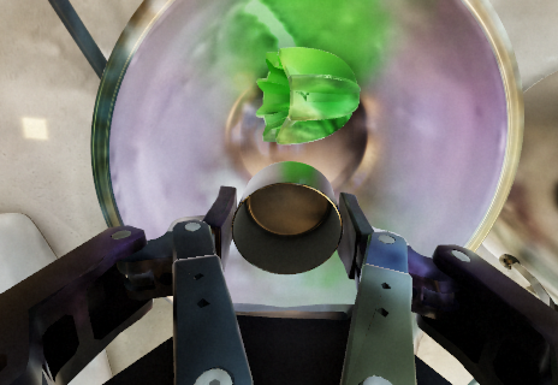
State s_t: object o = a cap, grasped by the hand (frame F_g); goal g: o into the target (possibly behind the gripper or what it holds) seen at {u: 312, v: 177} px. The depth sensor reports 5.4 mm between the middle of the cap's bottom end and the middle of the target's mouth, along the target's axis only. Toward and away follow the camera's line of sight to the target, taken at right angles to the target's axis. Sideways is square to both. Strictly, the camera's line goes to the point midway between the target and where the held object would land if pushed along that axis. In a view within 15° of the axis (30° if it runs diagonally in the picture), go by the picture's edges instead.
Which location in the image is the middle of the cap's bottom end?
(288, 201)
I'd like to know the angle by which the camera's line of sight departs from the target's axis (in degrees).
20°
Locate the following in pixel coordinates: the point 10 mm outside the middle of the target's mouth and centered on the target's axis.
(316, 184)
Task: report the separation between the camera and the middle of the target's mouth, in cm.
15.4 cm
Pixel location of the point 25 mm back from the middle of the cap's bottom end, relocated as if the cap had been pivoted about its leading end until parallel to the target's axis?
(295, 224)
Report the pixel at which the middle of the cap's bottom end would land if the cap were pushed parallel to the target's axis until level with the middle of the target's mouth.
(287, 197)
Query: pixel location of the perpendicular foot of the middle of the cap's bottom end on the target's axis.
(314, 181)
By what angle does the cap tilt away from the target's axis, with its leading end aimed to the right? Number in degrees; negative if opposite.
7
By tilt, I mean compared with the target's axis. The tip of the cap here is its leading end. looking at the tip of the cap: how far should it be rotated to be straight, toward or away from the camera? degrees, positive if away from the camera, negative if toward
+3°
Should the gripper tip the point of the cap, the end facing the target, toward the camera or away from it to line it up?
Away from it
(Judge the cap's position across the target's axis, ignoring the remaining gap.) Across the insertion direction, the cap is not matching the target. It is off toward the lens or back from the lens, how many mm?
Back from the lens, 4 mm.
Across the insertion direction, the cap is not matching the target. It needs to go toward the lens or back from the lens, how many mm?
Toward the lens, 4 mm.
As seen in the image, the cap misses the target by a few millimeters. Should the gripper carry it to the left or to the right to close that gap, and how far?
To the right, 15 mm
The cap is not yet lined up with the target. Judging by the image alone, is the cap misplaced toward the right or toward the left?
Toward the left
